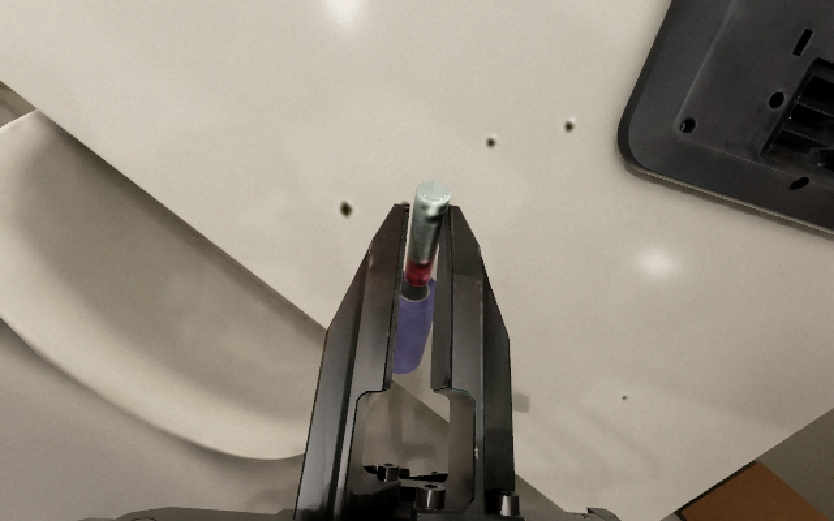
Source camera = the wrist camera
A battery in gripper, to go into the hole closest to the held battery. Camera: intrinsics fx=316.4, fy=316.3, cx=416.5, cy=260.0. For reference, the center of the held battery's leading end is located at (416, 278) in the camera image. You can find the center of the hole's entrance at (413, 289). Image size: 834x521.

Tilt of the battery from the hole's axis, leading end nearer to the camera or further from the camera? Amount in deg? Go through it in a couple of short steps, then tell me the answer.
If it were straight, the battery would be seen about 45° from end-on
It's seen about 35° from end-on
Its tail end leans 45 - 35 = 10° nearer to the camera, so its leading end points further from the camera
Final answer: further, 10°
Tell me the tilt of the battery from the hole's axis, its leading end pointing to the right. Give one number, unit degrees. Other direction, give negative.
0
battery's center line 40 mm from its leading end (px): (431, 202)
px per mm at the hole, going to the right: 2.5
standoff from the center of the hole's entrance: 4.7 mm
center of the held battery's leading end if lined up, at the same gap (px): (415, 280)
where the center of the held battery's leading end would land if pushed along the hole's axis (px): (415, 286)
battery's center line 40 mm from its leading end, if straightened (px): (435, 188)
